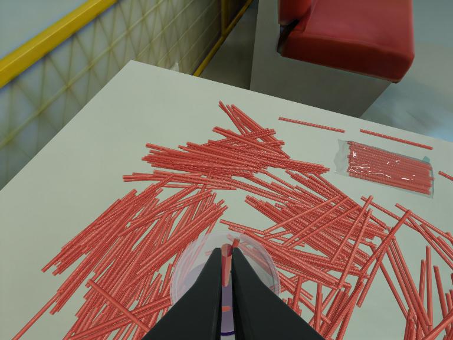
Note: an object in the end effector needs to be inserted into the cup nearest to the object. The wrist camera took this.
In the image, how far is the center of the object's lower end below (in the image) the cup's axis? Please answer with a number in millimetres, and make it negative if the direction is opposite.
0.2

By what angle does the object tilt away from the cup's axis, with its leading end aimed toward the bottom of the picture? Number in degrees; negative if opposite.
-3.4

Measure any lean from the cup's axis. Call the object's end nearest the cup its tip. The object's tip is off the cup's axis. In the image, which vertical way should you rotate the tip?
Down
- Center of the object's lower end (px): (224, 283)
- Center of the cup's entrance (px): (225, 283)
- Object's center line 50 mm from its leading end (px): (225, 275)
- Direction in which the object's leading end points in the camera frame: [-0.01, 0.50, 0.87]

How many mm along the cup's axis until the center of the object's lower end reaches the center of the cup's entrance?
Can't tell exactly from nearly end-on: roughly 0 to 20 mm. A look from the side would settle it.
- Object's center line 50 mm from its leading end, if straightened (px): (225, 270)
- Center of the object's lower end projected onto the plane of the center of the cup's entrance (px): (224, 283)
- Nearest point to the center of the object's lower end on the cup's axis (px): (225, 283)
